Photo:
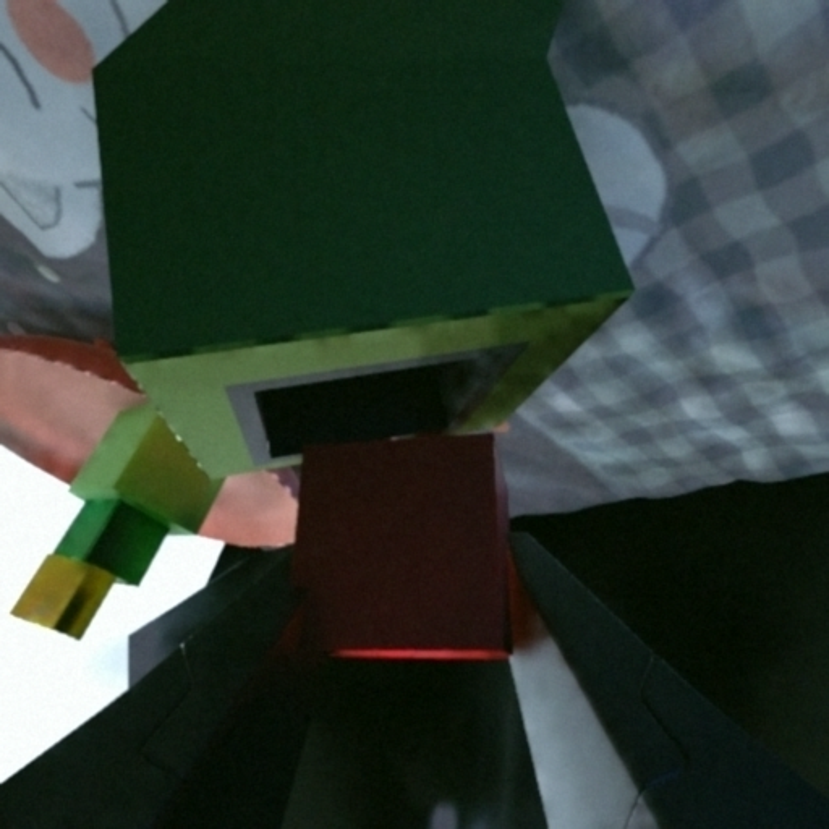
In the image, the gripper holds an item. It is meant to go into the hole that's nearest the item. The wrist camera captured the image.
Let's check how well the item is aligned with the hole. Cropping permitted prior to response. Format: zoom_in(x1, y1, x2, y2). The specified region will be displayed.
zoom_in(40, 270, 550, 780)
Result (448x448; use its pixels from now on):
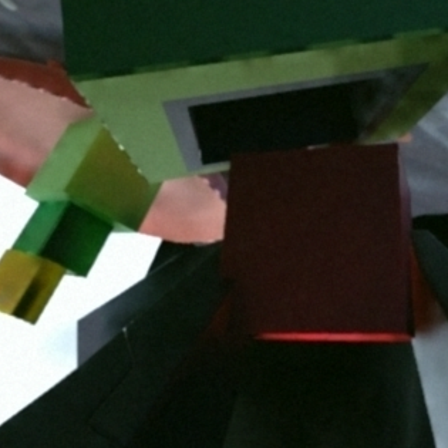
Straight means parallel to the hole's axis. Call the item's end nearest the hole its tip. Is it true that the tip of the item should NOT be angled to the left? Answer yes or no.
no
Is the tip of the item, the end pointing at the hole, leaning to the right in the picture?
Yes
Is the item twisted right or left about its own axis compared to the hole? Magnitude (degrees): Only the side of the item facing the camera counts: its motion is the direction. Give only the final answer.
22 deg left
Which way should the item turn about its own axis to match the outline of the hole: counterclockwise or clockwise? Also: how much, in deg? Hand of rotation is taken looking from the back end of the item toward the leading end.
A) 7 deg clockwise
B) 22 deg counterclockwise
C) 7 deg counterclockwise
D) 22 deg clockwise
D
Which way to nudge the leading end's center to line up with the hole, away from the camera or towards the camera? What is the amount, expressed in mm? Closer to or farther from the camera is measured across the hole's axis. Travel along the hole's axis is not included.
14.9 mm towards
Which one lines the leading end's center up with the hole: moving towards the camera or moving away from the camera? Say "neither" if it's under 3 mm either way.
towards
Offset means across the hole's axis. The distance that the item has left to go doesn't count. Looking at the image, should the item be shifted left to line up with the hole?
Yes
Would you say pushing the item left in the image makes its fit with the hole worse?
No
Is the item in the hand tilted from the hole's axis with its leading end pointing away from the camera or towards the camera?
away
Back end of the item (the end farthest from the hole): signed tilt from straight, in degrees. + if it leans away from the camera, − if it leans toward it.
-8°
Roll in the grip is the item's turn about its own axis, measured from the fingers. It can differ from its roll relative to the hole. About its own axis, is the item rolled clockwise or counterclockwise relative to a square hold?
counterclockwise
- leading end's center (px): (329, 175)
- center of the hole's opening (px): (291, 125)
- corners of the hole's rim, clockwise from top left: (186, 106), (406, 73), (358, 137), (202, 165)
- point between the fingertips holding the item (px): (341, 241)
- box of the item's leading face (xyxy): [230, 141, 410, 199]
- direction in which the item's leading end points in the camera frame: [0.01, -0.91, 0.41]
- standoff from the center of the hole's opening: 7.3 mm
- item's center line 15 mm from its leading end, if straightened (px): (347, 250)
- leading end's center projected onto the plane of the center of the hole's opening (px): (321, 141)
